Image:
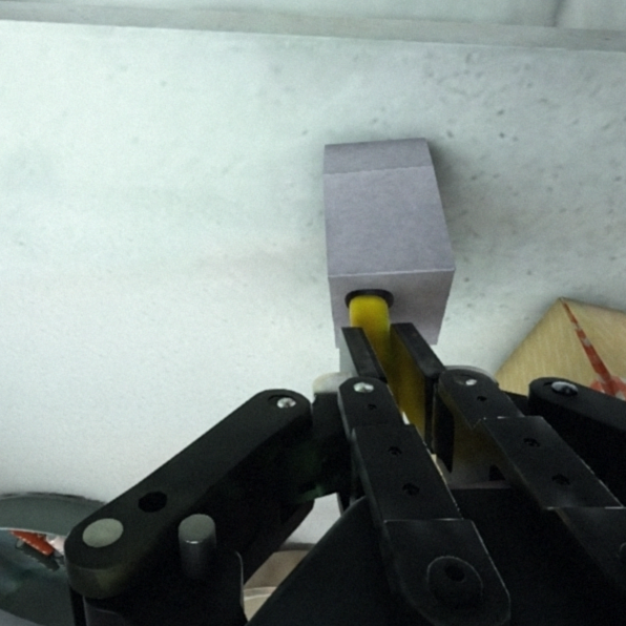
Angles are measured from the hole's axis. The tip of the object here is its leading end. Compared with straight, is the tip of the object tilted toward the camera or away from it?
The tip is tilted 8° toward the camera.
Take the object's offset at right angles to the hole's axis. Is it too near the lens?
Yes
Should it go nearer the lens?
No
